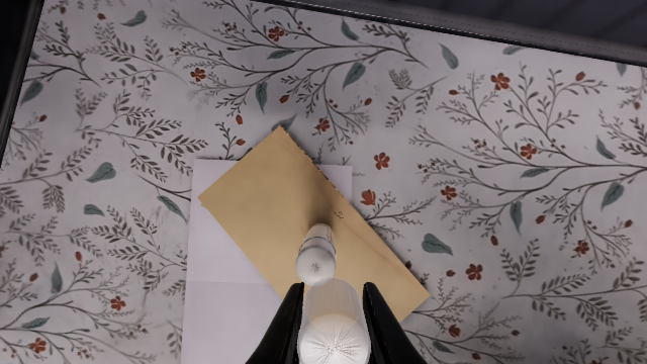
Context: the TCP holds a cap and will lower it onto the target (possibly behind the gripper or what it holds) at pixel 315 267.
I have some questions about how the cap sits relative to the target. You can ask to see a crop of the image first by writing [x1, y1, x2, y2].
[270, 224, 410, 364]
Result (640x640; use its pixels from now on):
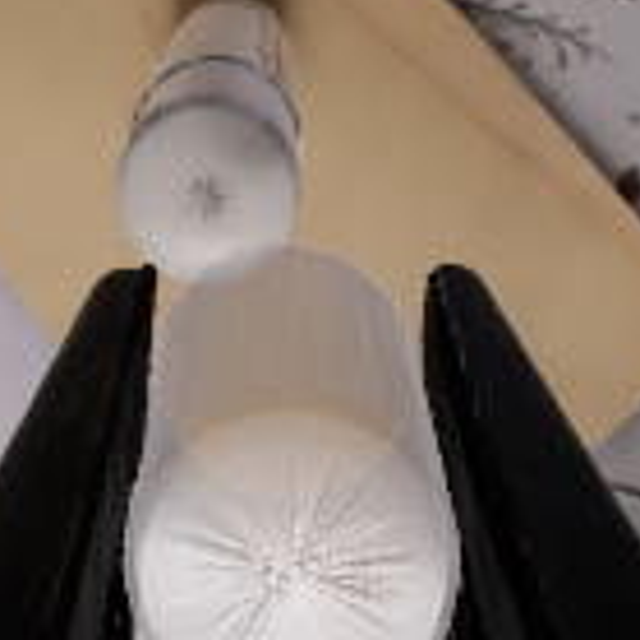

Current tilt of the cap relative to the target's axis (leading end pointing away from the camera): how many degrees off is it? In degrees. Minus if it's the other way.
-4.9

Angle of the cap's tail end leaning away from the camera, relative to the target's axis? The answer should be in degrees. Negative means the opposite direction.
4.9

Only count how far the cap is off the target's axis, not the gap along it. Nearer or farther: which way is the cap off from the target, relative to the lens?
Farther

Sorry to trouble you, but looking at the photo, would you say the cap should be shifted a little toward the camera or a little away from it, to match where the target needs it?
toward

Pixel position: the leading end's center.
[284, 371]

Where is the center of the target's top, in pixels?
[205, 197]

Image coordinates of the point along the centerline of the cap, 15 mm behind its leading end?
[288, 477]

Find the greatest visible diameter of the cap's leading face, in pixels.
265

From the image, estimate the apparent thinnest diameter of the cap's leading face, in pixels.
258

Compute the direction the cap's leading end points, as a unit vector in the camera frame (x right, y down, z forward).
[0.02, -0.04, 1.00]

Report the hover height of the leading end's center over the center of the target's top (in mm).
24.5

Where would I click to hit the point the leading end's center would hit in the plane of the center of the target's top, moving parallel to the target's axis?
[280, 270]

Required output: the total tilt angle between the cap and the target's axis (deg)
5.0
